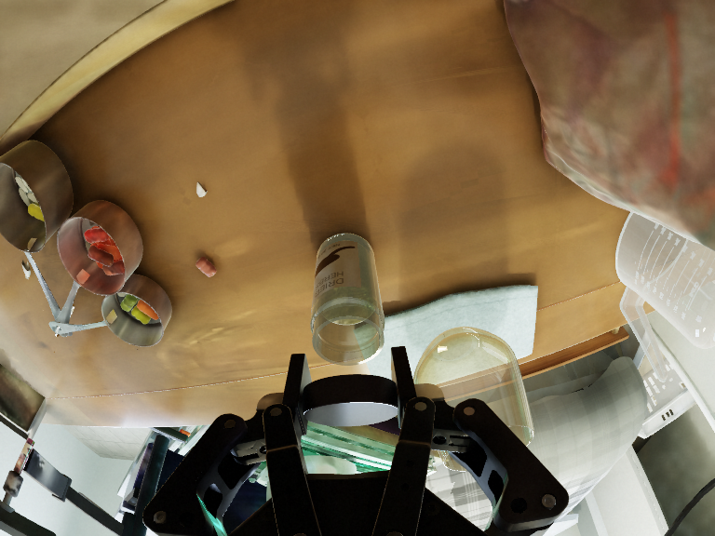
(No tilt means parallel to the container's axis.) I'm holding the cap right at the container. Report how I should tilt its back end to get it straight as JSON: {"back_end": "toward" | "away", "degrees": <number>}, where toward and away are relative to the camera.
{"back_end": "toward", "degrees": 16}
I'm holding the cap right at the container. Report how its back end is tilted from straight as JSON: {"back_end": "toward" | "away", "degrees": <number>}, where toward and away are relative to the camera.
{"back_end": "away", "degrees": 16}
